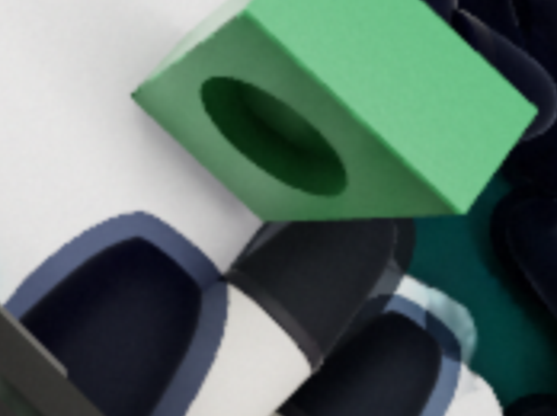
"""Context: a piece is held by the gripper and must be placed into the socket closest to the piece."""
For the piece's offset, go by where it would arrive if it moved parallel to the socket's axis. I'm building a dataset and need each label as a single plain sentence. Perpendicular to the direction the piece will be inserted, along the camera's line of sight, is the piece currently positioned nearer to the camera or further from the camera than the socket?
It is positioned nearer to the camera.
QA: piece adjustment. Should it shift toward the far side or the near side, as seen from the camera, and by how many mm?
Far side, 7 mm
